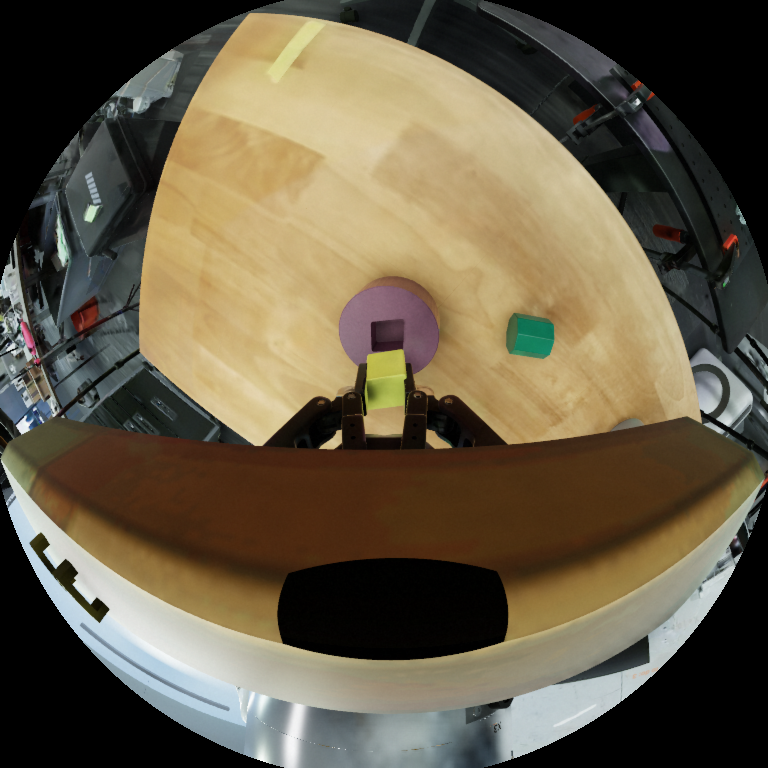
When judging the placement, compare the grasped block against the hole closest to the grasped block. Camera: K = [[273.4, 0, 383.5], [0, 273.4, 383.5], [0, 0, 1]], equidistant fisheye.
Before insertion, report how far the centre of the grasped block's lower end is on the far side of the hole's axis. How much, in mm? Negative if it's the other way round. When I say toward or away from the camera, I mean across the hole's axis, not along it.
9

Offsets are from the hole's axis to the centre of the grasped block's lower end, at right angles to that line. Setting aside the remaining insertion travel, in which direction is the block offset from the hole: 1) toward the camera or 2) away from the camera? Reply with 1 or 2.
2

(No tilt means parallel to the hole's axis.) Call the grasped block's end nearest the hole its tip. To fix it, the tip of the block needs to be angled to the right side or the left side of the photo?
It needs to be angled to the right side.
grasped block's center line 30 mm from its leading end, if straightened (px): x=377, y=388

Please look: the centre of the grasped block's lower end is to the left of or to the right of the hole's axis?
right
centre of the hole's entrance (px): x=387, y=335
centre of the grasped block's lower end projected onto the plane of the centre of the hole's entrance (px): x=392, y=347
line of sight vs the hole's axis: 27°
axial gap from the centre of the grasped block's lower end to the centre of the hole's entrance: 35 mm
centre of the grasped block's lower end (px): x=385, y=366
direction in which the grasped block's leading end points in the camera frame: [0.01, -0.60, 0.80]
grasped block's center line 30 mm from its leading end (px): x=385, y=389
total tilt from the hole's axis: 11°
